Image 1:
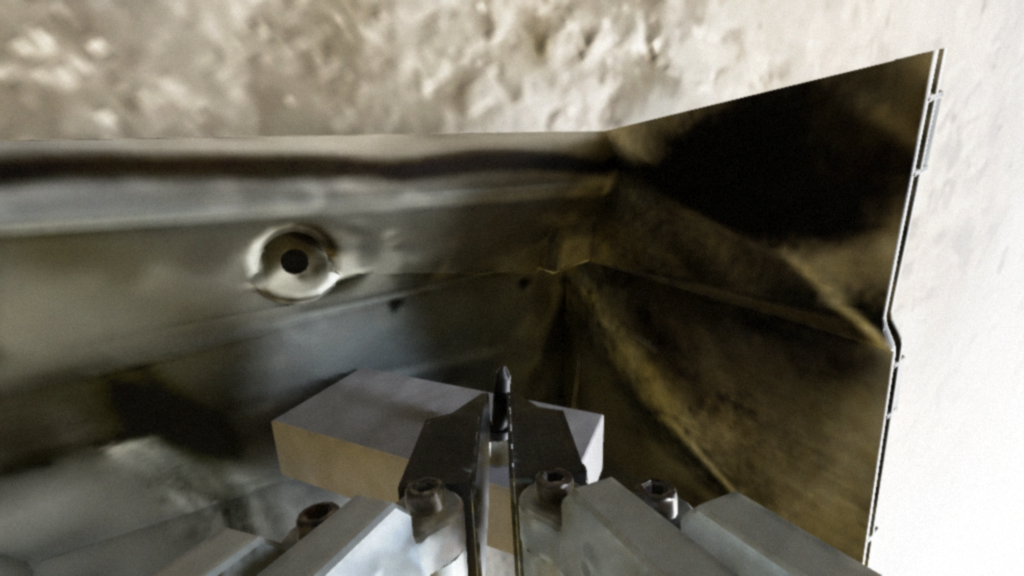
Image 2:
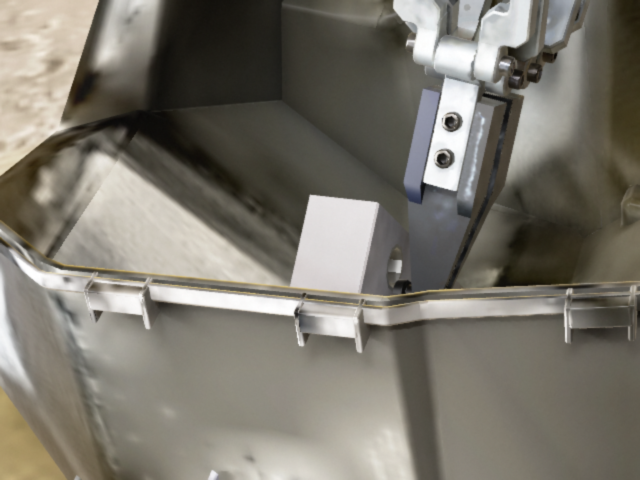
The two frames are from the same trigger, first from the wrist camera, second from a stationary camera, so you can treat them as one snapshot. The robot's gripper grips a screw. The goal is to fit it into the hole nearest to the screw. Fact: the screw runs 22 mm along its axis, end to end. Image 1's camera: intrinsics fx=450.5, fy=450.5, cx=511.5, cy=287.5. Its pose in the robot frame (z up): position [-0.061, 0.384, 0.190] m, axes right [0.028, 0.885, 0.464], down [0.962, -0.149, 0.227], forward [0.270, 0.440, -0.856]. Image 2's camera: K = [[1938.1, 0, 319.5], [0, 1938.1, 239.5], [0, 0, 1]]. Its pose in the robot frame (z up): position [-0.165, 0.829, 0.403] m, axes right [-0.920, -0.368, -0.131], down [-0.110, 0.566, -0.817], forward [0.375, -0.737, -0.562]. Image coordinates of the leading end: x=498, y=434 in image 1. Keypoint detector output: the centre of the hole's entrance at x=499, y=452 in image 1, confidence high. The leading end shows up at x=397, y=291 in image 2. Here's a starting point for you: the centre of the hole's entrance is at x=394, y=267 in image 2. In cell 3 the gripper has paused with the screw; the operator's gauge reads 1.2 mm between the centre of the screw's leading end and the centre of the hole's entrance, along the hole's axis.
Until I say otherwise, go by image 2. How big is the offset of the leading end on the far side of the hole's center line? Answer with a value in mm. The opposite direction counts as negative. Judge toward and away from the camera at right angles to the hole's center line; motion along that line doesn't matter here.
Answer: 1.6

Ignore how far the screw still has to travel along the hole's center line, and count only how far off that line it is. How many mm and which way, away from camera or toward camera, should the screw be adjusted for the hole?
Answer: 1.6 mm toward the camera.

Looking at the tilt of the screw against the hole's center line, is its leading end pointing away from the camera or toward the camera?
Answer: away

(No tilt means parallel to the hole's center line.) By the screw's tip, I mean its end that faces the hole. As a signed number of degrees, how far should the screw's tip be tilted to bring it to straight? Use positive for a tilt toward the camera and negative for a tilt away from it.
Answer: +6°
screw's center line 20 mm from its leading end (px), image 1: x=502, y=372
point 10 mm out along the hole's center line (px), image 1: x=498, y=420
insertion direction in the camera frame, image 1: [0.03, 0.96, 0.27]
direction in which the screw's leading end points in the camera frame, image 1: [-0.07, 0.96, 0.28]
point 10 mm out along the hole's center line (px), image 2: x=428, y=271
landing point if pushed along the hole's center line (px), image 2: x=394, y=290
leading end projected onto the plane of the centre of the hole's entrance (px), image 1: x=498, y=438
